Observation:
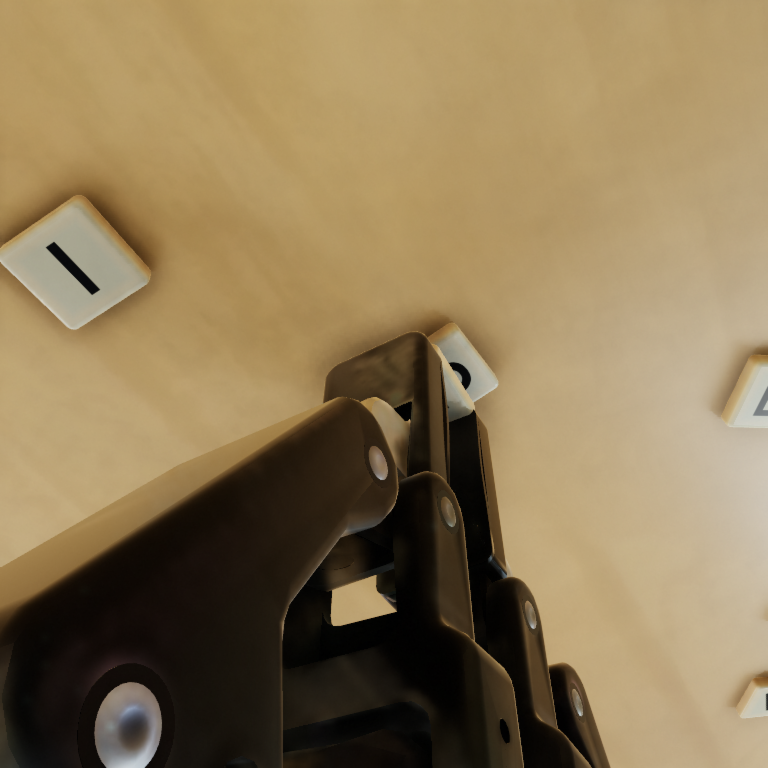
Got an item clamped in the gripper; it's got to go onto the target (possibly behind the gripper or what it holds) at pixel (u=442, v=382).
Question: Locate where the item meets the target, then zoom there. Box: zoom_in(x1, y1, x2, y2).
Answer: zoom_in(200, 210, 580, 590)
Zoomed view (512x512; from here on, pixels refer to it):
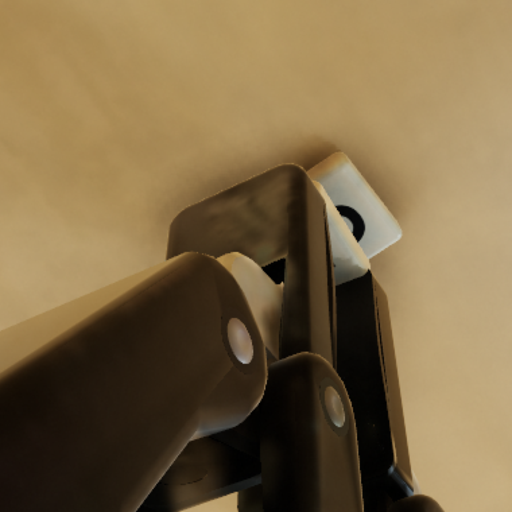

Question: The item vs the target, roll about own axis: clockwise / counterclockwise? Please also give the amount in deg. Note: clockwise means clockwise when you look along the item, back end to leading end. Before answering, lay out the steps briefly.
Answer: Across its leading end, its midline runs from (233,261) to (346,220)
Matched to the target, that would run from (236,265) to (343,216)
So it's rolled about 6° clockwise
So: 6° clockwise

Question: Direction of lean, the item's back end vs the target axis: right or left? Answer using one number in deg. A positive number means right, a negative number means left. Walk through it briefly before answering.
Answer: Leading end at (288,241)
10 mm back along its center line: (285,289)
If it were straight, that would be at (301,281)
The difference has a component of 17.2 px left
At about 7.16 px/mm, that's 17.2 / 7.16 = 2.4 mm
Its back end leans asin(2.4 / 10) = 14° that way, so its leading end points right
So: -14

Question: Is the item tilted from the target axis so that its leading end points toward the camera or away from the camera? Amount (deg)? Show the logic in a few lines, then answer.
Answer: Leading end at (288,241)
10 mm back along its center line: (285,289)
If it were straight, that would be at (301,281)
The difference has a component of 3.4 px away from the camera
At about 5.6 px/mm, that's 3.4 / 5.6 = 0.6 mm
Its back end leans asin(0.6 / 10) = 3° that way, so its leading end points toward the camera
So: 3° toward

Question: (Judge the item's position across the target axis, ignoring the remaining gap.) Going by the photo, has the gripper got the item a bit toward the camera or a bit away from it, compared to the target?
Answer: A bit toward the camera, 6.2 mm.

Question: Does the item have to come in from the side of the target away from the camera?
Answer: No

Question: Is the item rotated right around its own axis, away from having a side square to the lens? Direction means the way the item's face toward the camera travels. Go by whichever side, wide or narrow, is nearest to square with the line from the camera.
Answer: no
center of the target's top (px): (327,232)
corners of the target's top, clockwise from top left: (244,227), (346,158), (407,238), (309,300)
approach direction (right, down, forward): [-0.15, -0.56, 0.82]
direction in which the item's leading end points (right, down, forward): [0.06, -0.67, 0.74]

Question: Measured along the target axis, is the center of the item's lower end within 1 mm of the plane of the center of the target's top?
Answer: no
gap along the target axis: 7.2 mm
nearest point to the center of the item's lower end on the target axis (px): (337,259)
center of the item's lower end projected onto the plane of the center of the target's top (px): (279,215)
